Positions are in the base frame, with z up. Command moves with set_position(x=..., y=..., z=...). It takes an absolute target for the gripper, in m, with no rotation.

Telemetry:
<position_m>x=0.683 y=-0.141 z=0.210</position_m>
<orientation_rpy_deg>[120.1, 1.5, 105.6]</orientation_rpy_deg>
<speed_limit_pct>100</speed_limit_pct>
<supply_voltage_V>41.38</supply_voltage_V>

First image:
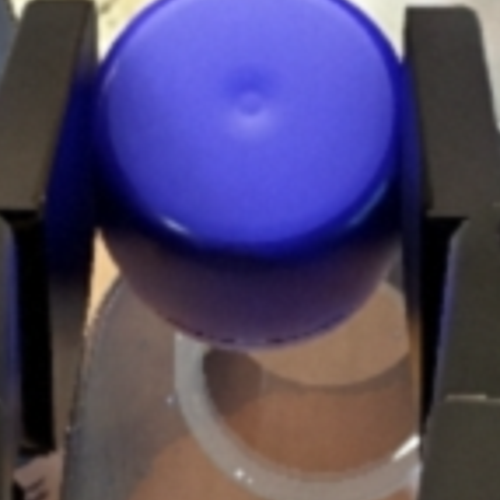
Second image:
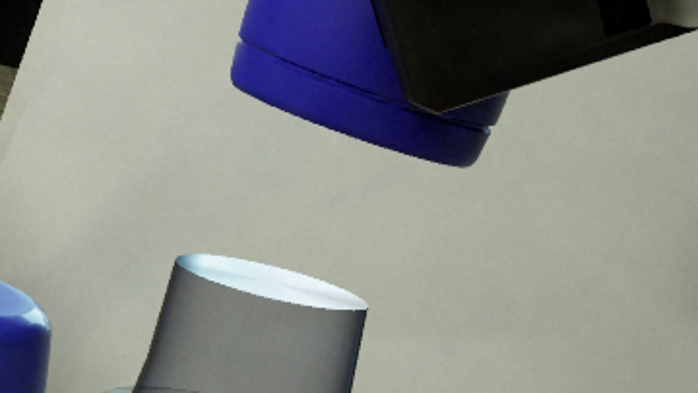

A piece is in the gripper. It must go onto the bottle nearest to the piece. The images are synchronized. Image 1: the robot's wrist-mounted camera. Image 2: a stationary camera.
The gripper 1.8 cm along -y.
set_position(x=0.683, y=-0.159, z=0.210)

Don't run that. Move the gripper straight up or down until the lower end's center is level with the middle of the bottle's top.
set_position(x=0.683, y=-0.141, z=0.190)
